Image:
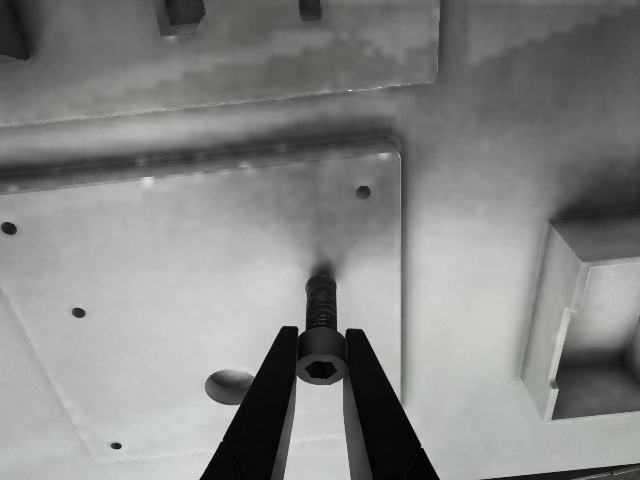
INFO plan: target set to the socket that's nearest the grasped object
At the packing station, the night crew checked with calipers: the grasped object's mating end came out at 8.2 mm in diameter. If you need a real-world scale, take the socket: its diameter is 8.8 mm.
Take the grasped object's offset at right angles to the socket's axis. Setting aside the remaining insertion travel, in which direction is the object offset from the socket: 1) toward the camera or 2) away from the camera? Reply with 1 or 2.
1

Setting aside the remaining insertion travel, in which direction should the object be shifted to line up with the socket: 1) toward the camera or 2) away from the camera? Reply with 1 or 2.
2

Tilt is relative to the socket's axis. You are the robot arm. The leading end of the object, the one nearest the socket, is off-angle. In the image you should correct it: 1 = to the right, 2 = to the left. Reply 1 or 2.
2

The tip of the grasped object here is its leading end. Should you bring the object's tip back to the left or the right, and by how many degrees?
The left, 4°

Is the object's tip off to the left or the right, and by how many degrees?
The right, 4°

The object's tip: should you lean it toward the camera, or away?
away
